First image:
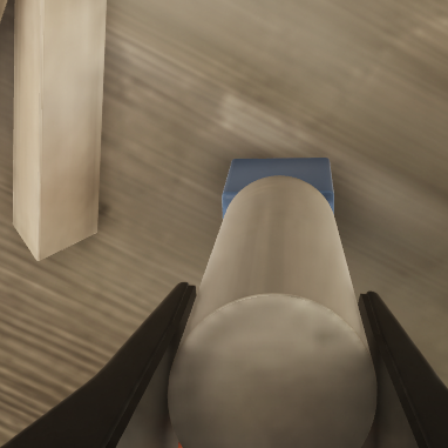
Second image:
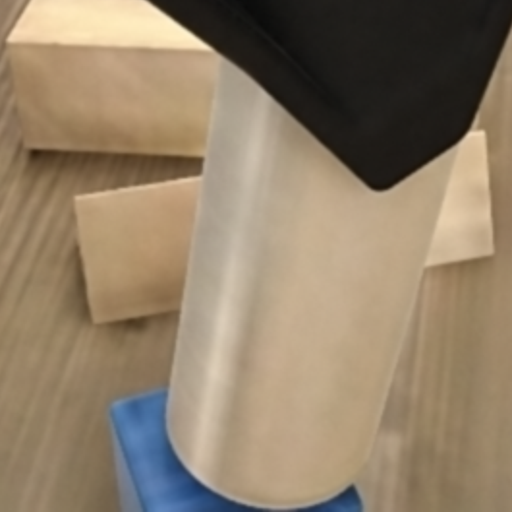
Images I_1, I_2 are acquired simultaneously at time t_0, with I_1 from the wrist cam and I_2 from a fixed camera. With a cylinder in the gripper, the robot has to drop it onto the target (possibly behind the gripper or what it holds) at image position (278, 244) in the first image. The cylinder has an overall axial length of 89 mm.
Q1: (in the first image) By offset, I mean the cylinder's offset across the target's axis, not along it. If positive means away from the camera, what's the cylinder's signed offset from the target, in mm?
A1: -5.5 mm

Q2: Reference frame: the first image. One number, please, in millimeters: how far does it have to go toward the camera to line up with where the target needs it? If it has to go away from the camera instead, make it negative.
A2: -5.5 mm

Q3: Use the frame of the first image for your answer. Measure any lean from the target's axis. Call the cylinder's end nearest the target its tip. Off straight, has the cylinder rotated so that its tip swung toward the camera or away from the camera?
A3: Away from the camera

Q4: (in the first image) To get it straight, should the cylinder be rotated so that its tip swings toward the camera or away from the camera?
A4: Toward the camera

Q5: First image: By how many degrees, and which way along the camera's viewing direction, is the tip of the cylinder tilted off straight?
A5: 9° away from the camera
